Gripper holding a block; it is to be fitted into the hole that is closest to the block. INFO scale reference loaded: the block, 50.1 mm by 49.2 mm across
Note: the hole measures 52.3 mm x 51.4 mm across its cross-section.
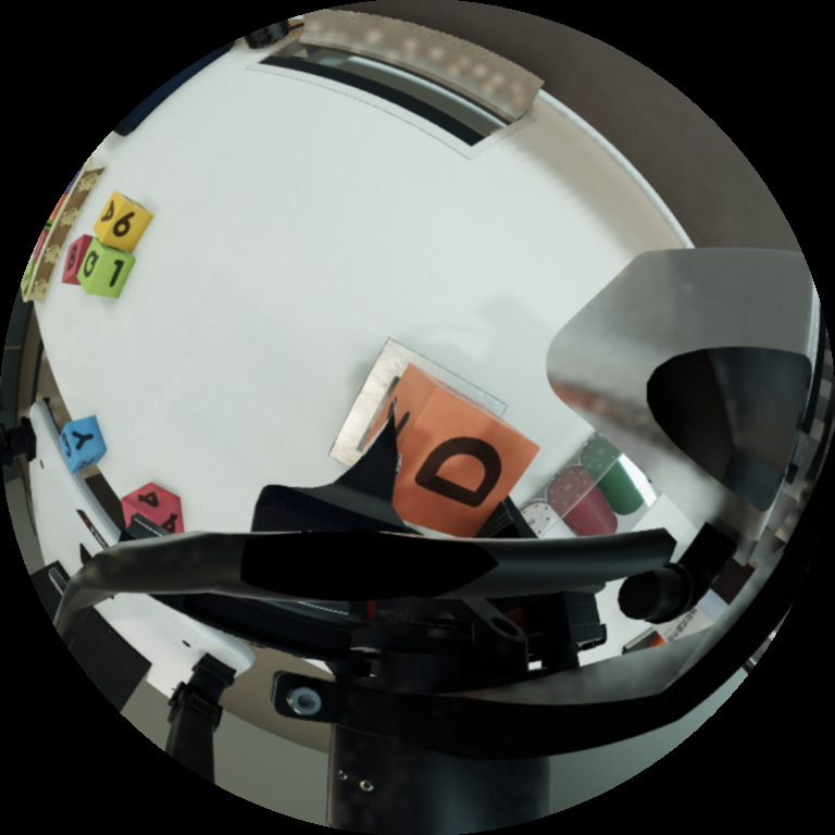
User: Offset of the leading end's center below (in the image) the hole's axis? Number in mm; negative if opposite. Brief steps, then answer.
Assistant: Leading end at [426, 427], hole at [413, 434]
Gap along the axis ≈ 22.6 mm
Pushed straight in, it lands at [424, 419]
Its miss has a component of 14.9 px up in the image
Scale that way ≈ 1.65 px/mm
Offset = 14.9 / 1.65 = 9.0 mm
Answer: -9.0

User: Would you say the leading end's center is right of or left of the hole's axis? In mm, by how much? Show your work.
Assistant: Leading end at [426, 427], hole at [413, 434]
Gap along the axis ≈ 22.6 mm
Pushed straight in, it lands at [424, 419]
Its miss has a component of 11.4 px right
Scale that way ≈ 1.68 px/mm
Offset = 11.4 / 1.68 = 6.8 mm
Answer: Right, 6.8 mm

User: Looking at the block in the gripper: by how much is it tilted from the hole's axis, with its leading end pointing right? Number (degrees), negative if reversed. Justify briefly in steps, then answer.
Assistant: Leading end at [426, 427]
50 mm back along its center line: [457, 477]
If it were straight, that would be at [435, 457]
The difference has a component of 23.0 px right
At about 2.8 px/mm, that's 23.0 / 2.8 = 8.2 mm
Its tail end leans asin(8.2 / 50) = 9° that way, so its leading end points left
Answer: -9

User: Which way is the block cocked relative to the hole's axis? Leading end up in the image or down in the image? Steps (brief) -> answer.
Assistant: Leading end at [426, 427]
50 mm back along its center line: [457, 477]
If it were straight, that would be at [435, 457]
The difference has a component of 21.1 px down in the image
At about 2.64 px/mm, that's 21.1 / 2.64 = 8.0 mm
Its tail end leans asin(8.0 / 50) = 9° that way, so its leading end points up in the image
Answer: Up
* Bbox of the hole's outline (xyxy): [355, 375, 472, 488]
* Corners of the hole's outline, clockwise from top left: [395, 375], [472, 417], [429, 488], [355, 450]
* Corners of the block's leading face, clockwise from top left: [409, 362], [488, 408], [441, 481], [361, 446]
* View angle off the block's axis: 25°
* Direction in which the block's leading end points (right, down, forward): [-0.19, -0.33, 0.92]
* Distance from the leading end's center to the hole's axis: 11.3 mm
